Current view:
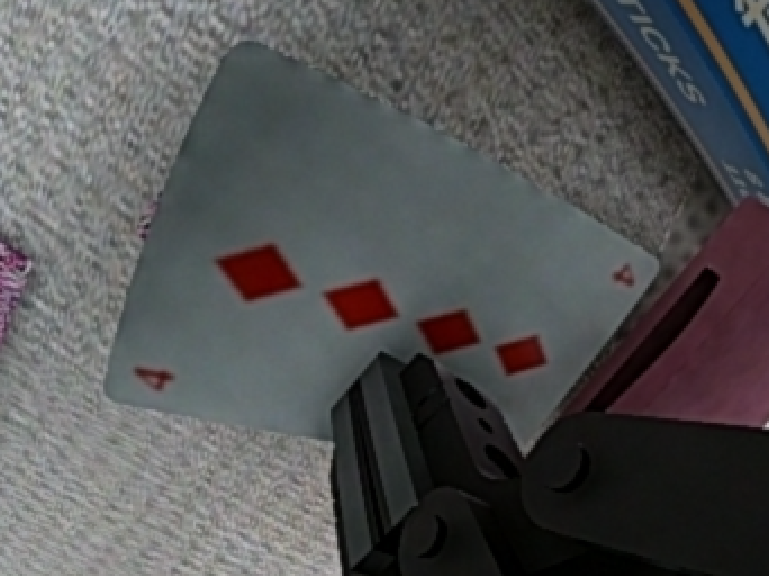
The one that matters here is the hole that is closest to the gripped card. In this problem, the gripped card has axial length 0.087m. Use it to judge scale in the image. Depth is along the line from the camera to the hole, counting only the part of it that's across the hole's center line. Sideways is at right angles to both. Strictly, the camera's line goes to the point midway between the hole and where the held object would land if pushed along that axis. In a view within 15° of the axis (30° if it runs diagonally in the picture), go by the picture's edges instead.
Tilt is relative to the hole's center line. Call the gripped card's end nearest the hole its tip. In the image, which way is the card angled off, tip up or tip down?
Tip up

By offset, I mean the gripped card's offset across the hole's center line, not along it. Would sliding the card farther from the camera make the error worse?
Yes

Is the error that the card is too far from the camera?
Yes

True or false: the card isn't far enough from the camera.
False

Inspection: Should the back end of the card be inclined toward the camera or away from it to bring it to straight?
The back end should be inclined 5.7° toward the camera.

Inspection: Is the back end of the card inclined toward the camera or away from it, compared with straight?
The back end is inclined 5.7° away from the camera.

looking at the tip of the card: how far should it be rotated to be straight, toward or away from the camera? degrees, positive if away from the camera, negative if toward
+5.7°
